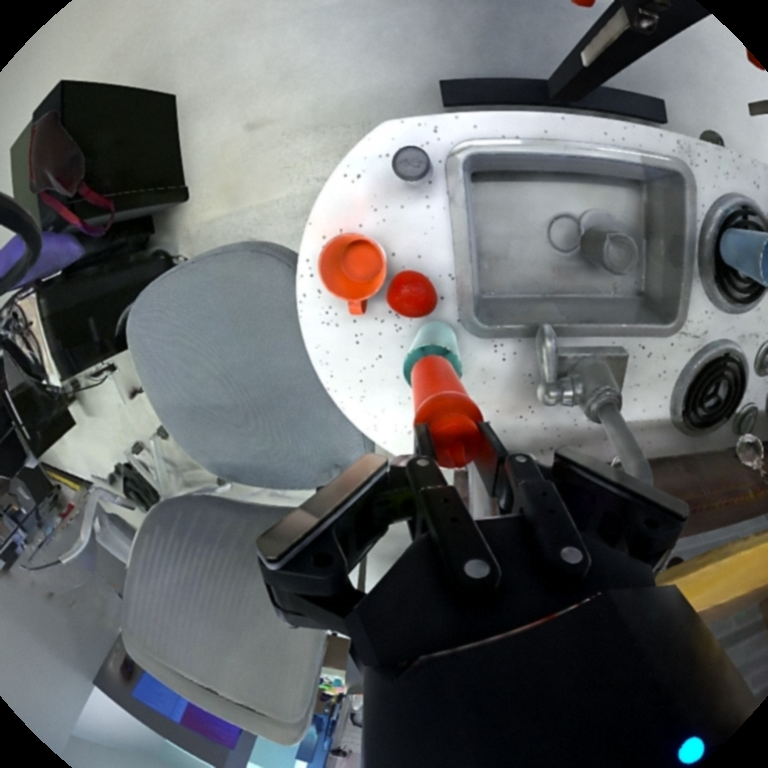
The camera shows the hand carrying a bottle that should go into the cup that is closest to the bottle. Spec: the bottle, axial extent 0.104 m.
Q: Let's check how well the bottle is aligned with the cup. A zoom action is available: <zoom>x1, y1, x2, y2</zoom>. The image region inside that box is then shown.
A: <zoom>270, 250, 530, 510</zoom>
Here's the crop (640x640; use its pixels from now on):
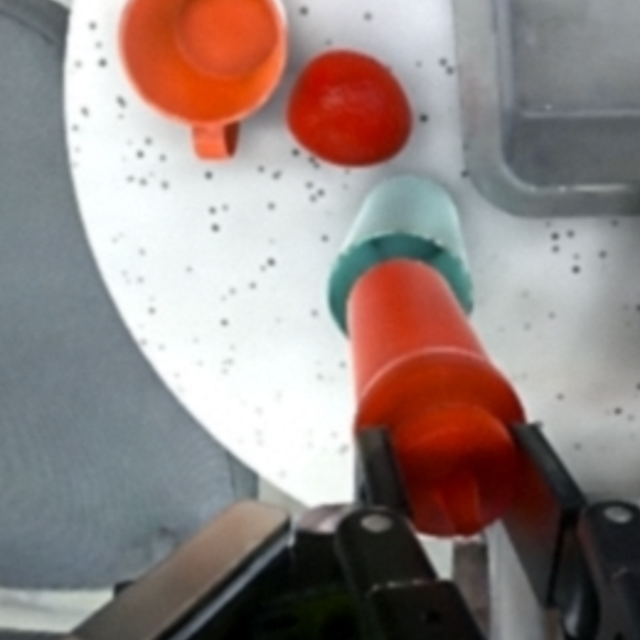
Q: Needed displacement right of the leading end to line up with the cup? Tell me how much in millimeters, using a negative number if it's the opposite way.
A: -0.5
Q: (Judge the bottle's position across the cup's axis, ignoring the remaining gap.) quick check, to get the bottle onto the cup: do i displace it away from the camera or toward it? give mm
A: away from the camera, 11.7 mm
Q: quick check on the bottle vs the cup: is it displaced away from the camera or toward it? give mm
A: toward the camera, 11.7 mm
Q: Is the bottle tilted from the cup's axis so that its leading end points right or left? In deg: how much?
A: Left, 10 degrees
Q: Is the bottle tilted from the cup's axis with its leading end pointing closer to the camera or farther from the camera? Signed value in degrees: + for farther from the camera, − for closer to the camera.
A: 7
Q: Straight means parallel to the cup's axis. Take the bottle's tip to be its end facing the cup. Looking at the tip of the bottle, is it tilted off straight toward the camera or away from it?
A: Away
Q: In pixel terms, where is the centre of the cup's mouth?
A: (399, 298)
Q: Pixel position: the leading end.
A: (399, 308)
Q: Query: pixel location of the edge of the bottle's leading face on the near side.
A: (405, 257)
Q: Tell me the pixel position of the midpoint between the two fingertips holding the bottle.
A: (445, 467)
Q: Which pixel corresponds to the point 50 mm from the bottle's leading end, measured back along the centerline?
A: (425, 389)
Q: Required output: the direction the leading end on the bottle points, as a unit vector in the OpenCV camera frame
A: [0.01, -0.41, 0.91]
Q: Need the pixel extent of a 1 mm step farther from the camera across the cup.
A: 2.7
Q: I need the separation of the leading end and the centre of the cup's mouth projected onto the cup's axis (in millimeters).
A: 28.4 mm
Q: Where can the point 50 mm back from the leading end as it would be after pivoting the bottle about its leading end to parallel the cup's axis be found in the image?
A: (387, 407)
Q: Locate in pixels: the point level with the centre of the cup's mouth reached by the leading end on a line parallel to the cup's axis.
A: (405, 266)
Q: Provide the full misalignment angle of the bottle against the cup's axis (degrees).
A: 12 degrees
